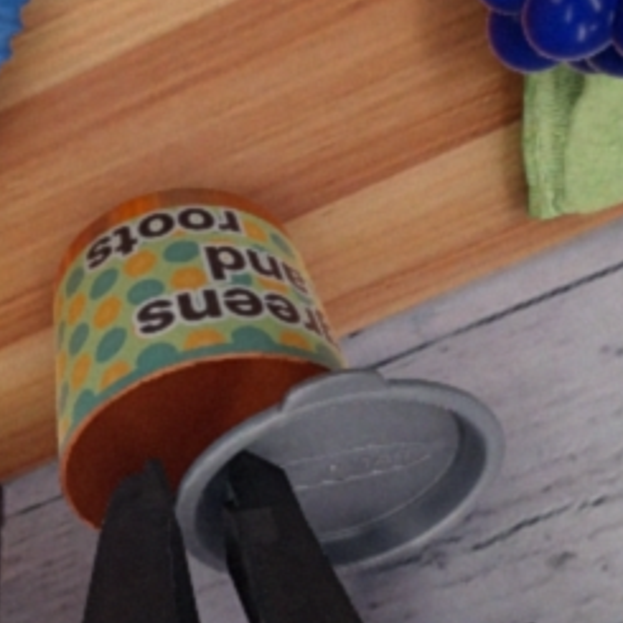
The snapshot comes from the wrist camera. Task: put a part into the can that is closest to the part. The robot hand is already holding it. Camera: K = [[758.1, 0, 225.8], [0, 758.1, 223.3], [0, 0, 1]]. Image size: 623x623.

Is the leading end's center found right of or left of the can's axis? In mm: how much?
Right, 21.6 mm
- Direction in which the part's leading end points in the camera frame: [-0.17, -0.63, 0.76]
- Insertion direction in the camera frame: [-0.19, -0.60, 0.77]
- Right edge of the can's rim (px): [365, 420]
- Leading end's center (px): [333, 466]
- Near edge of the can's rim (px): [184, 366]
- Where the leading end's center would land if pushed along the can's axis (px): [324, 443]
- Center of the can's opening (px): [219, 462]
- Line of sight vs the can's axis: 56°
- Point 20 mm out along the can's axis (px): [239, 556]
